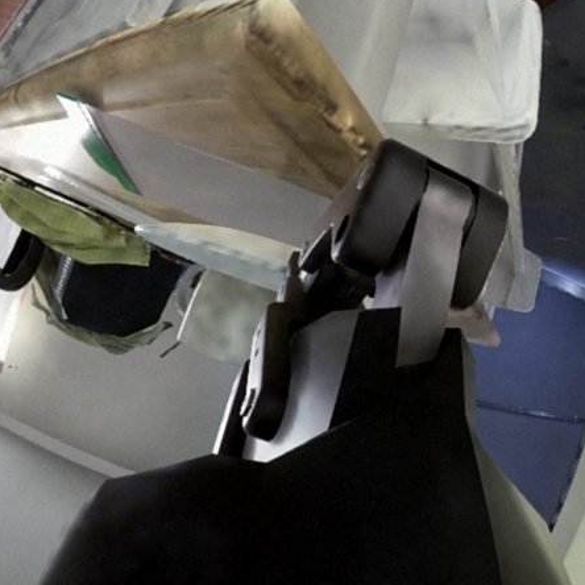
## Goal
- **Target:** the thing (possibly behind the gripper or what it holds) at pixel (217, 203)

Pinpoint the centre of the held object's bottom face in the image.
[282, 255]

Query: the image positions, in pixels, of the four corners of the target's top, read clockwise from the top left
[34, 86], [425, 238], [317, 263], [112, 185]

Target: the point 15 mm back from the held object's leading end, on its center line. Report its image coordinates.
[274, 279]

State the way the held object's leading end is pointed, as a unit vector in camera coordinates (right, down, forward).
[0.30, -0.92, 0.24]

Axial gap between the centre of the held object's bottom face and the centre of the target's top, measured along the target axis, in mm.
14.1 mm

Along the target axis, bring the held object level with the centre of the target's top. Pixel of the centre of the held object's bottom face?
[290, 233]

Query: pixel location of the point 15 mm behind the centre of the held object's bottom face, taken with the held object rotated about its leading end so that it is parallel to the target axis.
[274, 279]

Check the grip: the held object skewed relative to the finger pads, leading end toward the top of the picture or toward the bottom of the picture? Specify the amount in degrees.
Up, 61°

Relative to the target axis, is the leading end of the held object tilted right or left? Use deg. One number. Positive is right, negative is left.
-1

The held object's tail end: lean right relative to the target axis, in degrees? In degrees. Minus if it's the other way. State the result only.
+1

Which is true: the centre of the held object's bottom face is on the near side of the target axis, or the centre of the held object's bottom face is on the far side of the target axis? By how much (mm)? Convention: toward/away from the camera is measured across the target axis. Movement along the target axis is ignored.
Unclear from this view: probably between 2.0 mm to the near side and 13.0 mm to the far side. A closer look or another angle would help.
